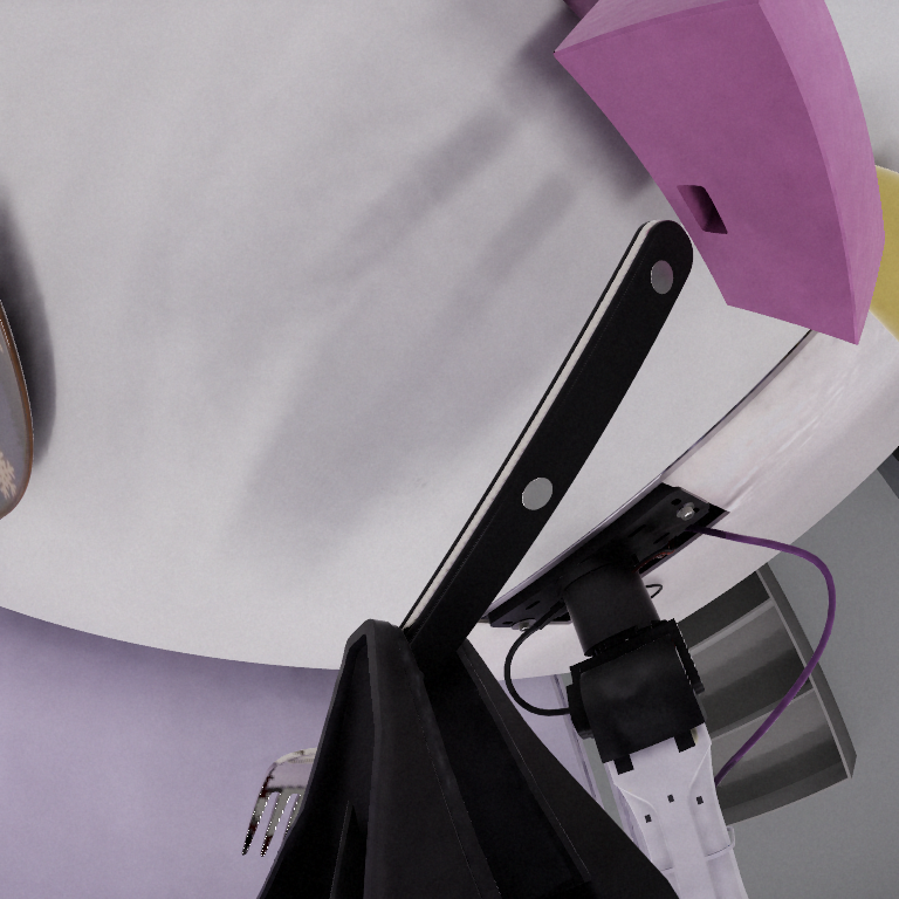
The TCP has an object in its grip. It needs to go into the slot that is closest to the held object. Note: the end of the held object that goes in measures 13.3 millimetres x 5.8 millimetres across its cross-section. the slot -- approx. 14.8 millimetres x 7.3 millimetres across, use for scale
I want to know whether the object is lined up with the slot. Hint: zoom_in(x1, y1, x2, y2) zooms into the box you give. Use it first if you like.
zoom_in(390, 80, 800, 490)
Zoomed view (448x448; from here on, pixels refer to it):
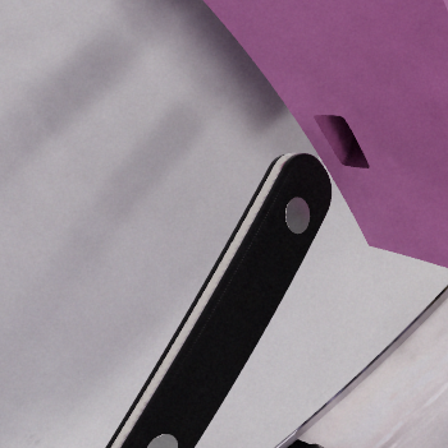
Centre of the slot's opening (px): [342, 142]
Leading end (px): [313, 162]
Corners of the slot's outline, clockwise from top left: [311, 114], [343, 115], [371, 169], [341, 165]
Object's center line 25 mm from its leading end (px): [254, 272]
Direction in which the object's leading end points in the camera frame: [0.51, -0.85, -0.14]
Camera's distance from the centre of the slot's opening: 10.3 cm
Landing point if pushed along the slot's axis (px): [331, 124]
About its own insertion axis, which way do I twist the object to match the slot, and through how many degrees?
Clockwise, through 7.4 degrees.
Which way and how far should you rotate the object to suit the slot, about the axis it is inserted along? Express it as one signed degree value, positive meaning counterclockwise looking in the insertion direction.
-7.4°
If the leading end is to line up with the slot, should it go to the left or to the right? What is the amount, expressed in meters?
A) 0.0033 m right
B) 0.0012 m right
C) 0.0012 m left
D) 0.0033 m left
A
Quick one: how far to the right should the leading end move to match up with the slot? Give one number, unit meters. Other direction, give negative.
+0.0033
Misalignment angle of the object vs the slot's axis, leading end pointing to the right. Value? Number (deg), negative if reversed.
0.0
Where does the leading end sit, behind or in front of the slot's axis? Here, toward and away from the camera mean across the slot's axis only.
In front
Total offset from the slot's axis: 0.0048 m
